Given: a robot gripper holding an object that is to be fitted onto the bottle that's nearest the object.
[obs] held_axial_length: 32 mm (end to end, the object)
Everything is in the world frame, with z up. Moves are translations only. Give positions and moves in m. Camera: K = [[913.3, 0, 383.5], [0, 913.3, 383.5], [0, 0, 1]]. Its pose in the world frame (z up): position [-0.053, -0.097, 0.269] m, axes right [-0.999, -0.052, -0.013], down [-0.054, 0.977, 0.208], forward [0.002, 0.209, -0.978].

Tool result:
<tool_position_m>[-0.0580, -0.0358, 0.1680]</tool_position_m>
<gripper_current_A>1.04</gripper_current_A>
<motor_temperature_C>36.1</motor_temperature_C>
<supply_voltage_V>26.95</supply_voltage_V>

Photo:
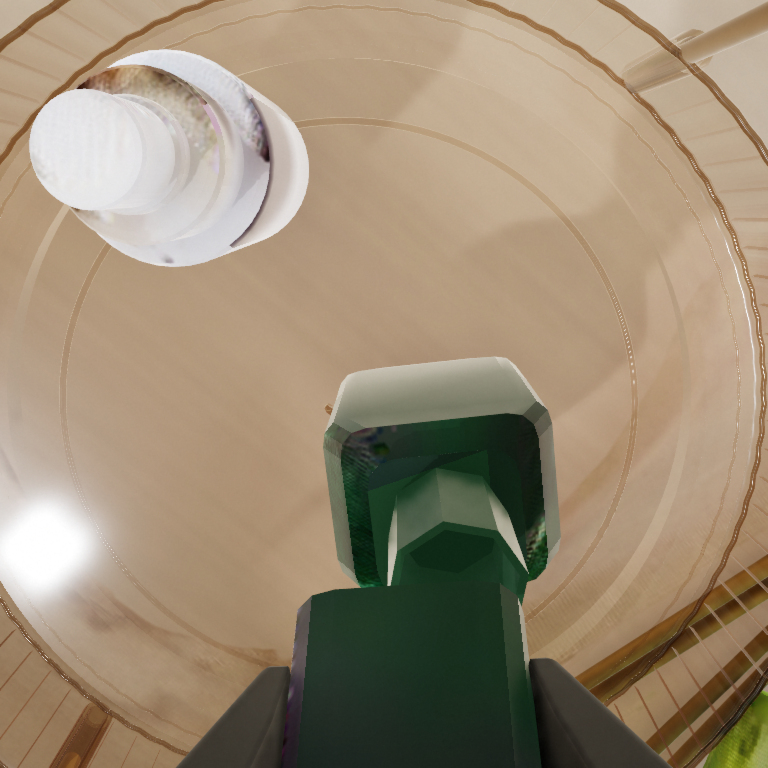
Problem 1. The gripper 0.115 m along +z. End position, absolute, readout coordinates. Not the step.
[-0.0580, -0.0358, 0.2830]
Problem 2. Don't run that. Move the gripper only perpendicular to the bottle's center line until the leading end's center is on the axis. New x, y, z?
[-0.0659, -0.0349, 0.1680]
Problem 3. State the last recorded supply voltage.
26.95 V
